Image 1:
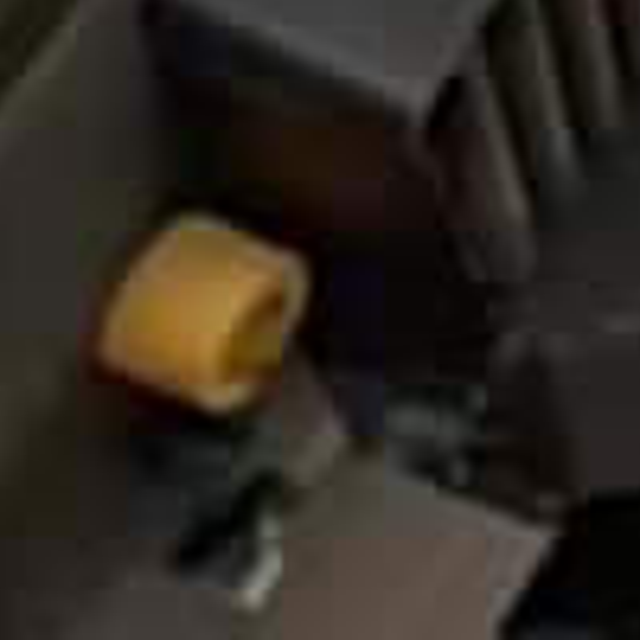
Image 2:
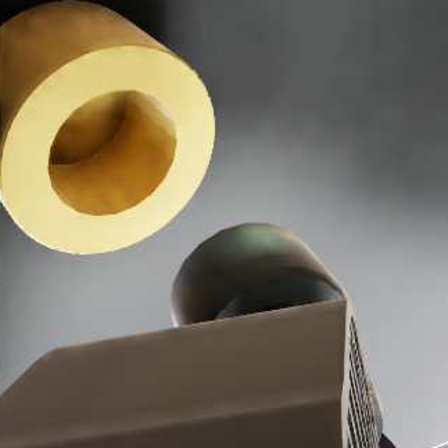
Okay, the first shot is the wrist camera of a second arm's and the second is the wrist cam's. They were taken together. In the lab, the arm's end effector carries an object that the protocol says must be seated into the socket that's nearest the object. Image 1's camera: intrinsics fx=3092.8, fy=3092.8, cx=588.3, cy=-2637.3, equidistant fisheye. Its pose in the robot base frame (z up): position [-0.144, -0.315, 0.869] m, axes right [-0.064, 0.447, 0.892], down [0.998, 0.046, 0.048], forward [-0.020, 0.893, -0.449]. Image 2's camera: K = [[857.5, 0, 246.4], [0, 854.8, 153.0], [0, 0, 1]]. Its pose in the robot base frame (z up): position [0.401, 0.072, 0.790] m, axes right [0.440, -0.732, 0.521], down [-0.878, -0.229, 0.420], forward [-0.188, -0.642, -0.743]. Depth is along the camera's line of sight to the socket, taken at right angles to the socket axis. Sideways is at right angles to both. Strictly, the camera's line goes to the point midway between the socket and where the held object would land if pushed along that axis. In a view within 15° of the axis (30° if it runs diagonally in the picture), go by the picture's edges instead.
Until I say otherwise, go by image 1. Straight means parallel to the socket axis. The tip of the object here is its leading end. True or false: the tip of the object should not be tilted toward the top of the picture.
False
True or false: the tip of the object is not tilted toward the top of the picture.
True
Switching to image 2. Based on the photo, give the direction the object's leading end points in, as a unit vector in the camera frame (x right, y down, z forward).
[-0.31, -0.33, 0.89]
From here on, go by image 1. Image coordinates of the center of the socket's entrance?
(257, 337)
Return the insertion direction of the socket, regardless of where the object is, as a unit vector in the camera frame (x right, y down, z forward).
[-0.89, -0.05, 0.45]
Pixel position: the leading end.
(389, 419)
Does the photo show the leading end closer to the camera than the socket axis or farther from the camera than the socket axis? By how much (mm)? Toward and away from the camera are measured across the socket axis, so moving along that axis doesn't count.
7 mm closer
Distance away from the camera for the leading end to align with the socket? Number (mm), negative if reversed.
7
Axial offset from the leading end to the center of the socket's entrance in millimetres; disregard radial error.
30 mm
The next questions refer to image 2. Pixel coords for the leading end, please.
(243, 289)
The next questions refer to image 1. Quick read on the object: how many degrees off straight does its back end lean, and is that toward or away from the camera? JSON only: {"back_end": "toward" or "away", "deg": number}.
{"back_end": "away", "deg": 9}
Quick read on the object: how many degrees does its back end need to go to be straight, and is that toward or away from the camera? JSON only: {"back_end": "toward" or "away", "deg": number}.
{"back_end": "toward", "deg": 9}
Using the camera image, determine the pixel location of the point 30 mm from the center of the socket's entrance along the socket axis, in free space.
(407, 403)
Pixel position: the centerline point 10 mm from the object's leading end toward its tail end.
(446, 430)
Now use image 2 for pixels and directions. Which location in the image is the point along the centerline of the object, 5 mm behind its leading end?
(255, 308)
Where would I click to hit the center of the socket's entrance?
(114, 154)
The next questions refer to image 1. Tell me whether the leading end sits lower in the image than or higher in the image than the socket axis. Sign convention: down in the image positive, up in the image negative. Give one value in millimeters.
4
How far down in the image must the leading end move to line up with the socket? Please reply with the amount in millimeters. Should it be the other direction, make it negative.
-4
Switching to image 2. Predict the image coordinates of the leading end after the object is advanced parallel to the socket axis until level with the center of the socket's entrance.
(144, 186)
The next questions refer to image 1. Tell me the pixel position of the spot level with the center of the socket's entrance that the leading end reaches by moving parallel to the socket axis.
(234, 351)
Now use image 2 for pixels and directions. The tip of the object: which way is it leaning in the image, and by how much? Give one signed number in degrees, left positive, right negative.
-6°
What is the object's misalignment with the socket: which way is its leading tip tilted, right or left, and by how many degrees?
Right, 6 degrees
